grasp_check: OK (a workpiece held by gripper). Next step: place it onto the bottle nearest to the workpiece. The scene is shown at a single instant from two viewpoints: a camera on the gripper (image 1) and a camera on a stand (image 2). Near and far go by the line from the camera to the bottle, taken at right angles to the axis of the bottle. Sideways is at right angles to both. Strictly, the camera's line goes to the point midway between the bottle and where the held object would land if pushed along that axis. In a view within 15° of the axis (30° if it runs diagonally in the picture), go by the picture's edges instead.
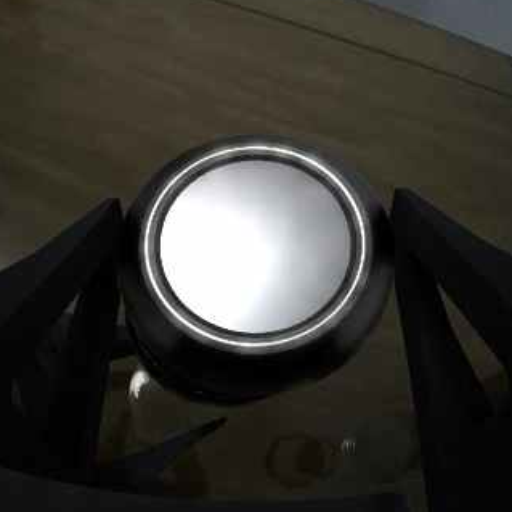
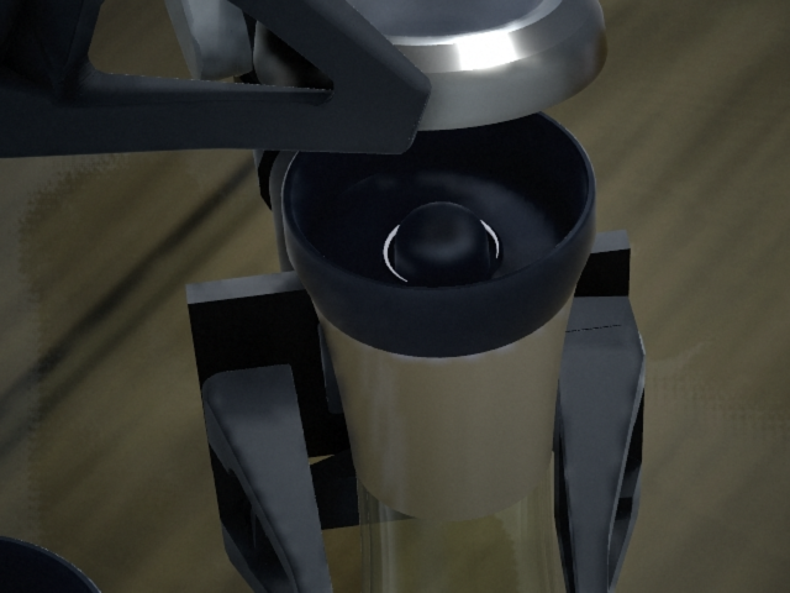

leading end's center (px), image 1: x=255, y=259
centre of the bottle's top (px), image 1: x=229, y=303
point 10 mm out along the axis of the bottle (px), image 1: x=235, y=291
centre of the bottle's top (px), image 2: x=438, y=186
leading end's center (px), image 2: x=430, y=55
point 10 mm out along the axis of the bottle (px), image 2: x=436, y=144
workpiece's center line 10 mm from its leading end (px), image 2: x=428, y=4
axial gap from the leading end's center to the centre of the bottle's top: 31.3 mm
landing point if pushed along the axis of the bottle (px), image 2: x=437, y=188
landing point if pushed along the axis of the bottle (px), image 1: x=231, y=303

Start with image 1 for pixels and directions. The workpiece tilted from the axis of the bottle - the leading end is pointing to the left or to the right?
right

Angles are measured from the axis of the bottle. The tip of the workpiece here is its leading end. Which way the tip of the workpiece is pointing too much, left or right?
It points too much to the right.

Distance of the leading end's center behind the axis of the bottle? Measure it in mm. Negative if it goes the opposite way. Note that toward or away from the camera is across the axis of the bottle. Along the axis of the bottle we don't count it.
+0.3

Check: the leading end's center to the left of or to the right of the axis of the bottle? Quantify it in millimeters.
right, 0.5 mm

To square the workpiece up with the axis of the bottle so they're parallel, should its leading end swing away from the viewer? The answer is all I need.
no

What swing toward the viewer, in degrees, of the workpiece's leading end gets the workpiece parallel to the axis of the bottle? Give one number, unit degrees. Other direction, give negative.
+10

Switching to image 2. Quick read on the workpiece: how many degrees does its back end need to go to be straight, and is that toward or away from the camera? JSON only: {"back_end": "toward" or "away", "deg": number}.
{"back_end": "toward", "deg": 14}

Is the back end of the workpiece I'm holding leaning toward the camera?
No.

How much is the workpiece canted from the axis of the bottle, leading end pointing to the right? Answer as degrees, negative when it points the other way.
-1
